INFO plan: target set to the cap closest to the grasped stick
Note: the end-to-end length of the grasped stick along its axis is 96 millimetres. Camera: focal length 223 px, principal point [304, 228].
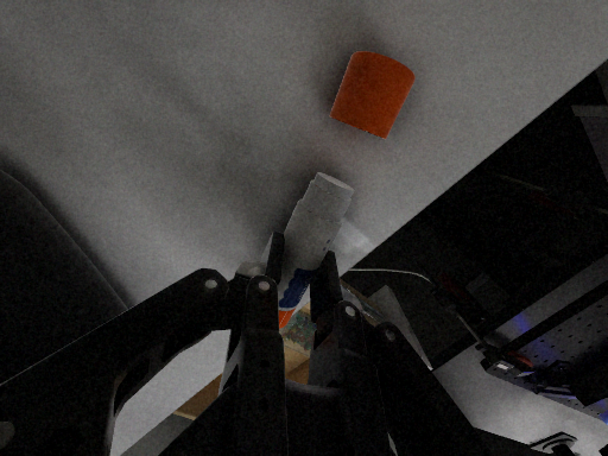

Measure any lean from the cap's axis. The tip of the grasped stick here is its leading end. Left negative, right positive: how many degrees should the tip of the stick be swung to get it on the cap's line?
-3°
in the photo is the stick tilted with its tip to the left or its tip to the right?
right
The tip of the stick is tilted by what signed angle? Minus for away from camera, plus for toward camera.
-5°
